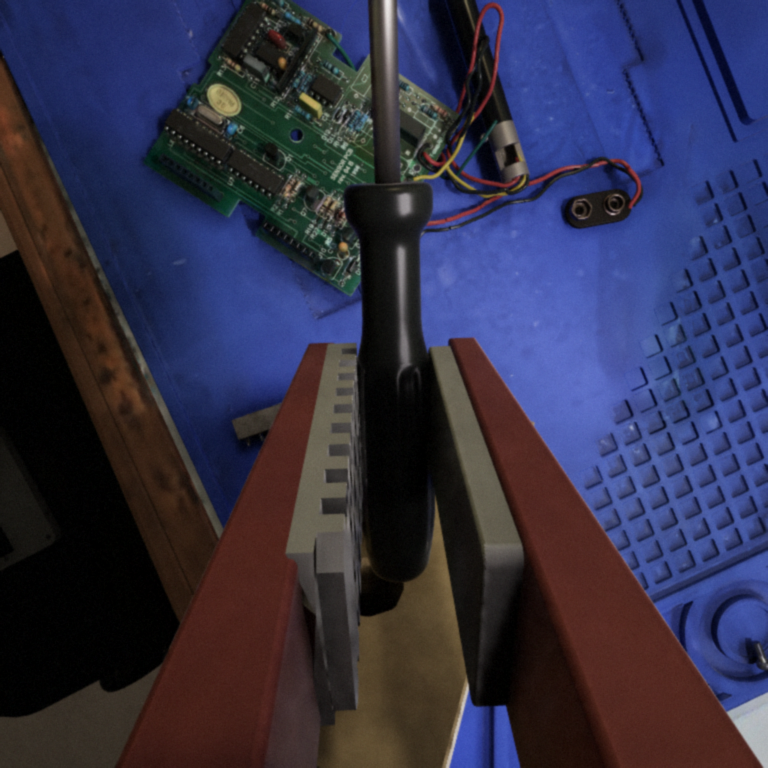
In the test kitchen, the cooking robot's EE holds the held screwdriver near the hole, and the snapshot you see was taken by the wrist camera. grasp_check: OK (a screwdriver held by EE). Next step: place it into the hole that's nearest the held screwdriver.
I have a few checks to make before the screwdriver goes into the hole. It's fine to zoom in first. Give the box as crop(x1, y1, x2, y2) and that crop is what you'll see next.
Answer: crop(190, 320, 610, 740)
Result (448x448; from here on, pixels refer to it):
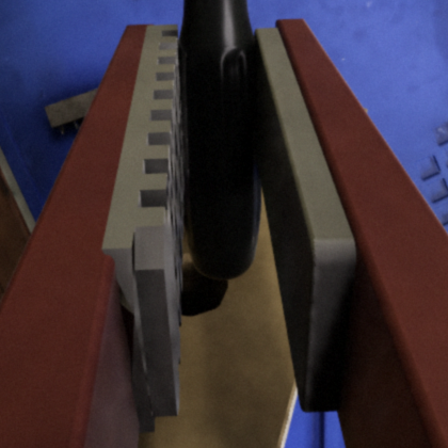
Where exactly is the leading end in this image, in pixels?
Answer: (222, 263)
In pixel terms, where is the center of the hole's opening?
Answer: (188, 282)
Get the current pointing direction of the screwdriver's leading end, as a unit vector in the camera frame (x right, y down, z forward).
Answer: [0.03, 0.92, 0.39]
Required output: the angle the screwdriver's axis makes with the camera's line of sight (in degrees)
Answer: 48°
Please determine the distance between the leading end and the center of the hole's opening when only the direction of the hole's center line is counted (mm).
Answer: 7.4 mm
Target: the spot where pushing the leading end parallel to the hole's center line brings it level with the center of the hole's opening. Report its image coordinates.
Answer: (218, 297)
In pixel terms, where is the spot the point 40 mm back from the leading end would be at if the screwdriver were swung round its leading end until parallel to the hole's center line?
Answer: (252, 23)
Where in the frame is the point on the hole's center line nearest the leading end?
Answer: (191, 249)
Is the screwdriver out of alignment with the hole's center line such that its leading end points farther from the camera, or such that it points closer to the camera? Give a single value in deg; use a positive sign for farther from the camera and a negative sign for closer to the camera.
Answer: -3
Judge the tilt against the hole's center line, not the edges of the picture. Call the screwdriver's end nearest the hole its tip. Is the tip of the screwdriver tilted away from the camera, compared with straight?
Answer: No
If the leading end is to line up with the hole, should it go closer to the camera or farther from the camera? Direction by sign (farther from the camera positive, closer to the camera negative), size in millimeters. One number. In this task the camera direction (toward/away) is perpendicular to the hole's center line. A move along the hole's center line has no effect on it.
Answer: +2.2
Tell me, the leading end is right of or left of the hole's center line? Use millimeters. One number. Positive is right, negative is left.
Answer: +5.1
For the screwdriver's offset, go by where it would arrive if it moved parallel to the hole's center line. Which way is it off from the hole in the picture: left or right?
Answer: Right
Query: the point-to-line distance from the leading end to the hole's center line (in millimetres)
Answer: 5.5 mm
